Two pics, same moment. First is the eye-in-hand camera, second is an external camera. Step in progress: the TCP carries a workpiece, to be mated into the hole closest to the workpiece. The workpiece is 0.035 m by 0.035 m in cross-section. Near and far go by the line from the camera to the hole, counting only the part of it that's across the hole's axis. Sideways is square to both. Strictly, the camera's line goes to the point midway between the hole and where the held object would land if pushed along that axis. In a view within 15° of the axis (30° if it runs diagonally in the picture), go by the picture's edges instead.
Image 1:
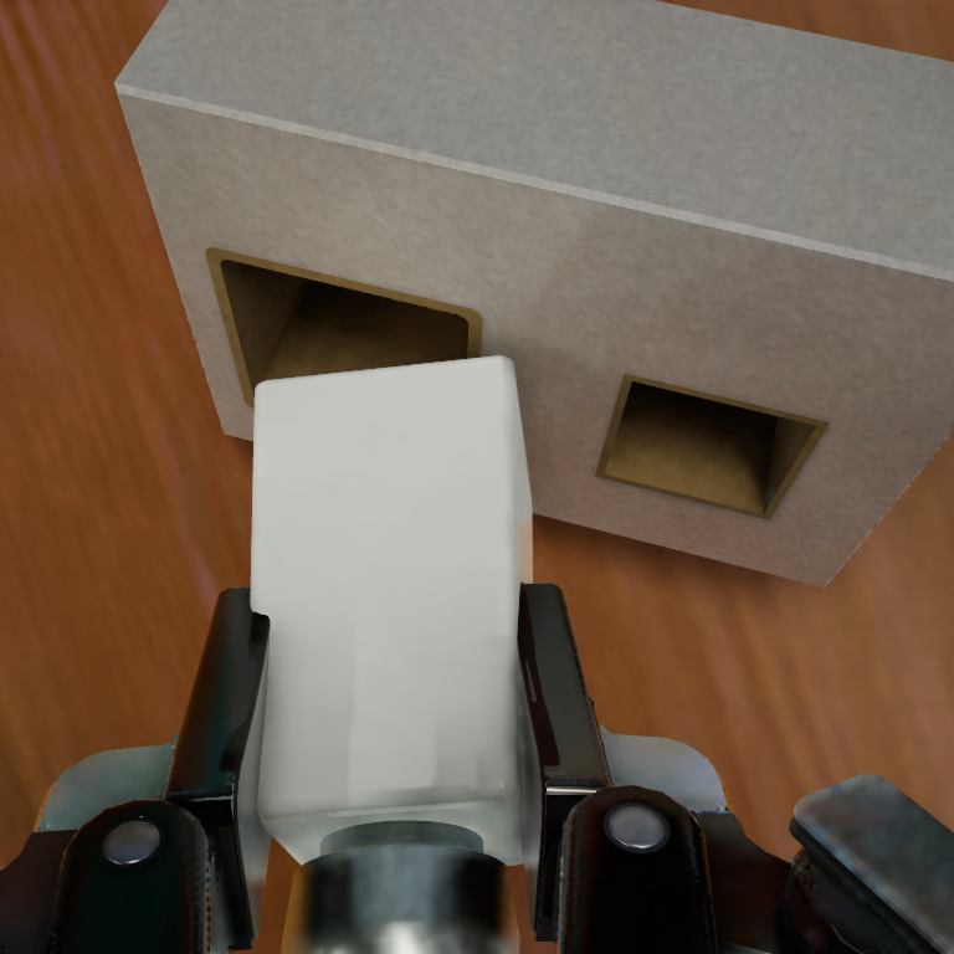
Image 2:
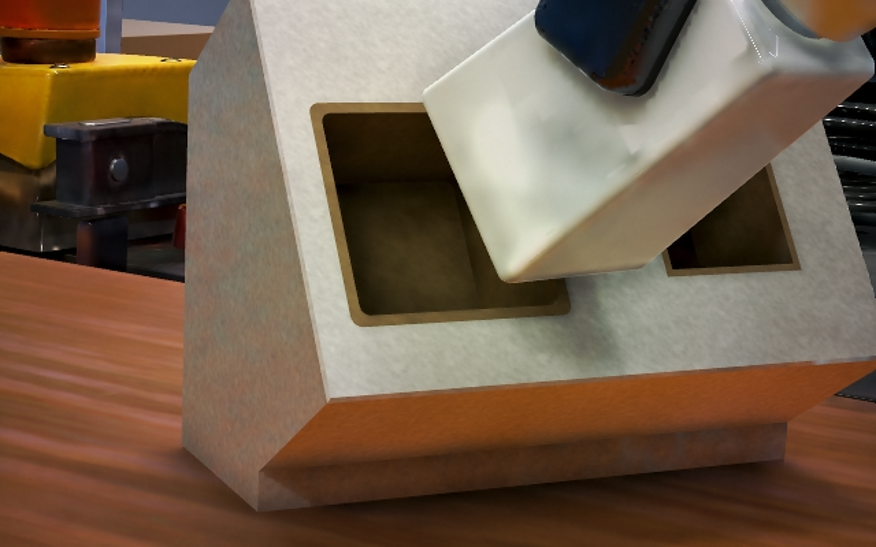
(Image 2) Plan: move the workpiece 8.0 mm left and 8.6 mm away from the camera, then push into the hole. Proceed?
Not yet. That move goes the wrong way. Swing the workpiece's rear end 6° left and 17° towards the camera, pivoting on its leading end. Roll it 10° clockwise, as seen from its rear end. Move the workpiece 8.0 mm left and 8.6 mm towards the camera. Then push it straight in.
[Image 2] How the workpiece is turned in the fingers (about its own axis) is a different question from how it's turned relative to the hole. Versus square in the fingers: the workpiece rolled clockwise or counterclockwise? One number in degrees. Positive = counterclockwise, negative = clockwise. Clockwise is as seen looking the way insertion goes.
9
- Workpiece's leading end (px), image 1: (404, 442)
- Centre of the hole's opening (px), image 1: (350, 365)
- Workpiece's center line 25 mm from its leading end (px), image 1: (403, 592)
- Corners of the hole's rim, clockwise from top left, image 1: (218, 257), (469, 317), (461, 455), (255, 403)
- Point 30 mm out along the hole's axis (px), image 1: (280, 534)
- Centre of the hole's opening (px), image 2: (441, 209)
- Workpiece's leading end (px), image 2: (531, 184)
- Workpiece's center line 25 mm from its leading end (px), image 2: (633, 104)
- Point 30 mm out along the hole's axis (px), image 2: (516, 127)
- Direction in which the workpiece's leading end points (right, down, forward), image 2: [-0.60, 0.47, 0.65]
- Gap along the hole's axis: 10.5 mm
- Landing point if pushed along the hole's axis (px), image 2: (505, 211)
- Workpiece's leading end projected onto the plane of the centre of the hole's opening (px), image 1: (424, 386)
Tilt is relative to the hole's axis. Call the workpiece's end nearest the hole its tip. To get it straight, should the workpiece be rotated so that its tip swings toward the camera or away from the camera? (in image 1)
Toward the camera
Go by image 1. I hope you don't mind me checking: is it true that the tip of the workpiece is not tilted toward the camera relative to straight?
Yes
